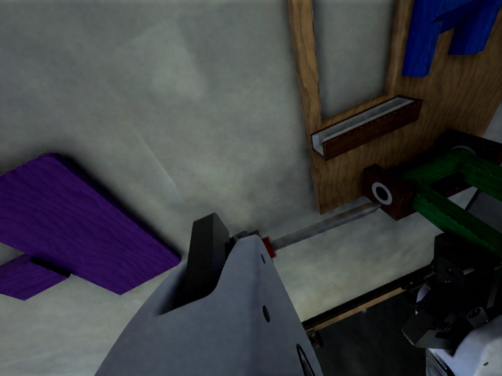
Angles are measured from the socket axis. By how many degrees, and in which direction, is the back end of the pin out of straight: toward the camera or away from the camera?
6°, away from the camera
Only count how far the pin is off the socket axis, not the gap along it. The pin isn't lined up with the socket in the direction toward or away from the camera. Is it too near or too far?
Too near
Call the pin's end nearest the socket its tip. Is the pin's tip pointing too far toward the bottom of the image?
Yes
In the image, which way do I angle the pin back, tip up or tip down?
Tip up
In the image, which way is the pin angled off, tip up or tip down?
Tip down
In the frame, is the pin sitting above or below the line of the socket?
Below
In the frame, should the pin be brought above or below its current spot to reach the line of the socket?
Above
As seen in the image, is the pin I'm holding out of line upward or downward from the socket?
downward
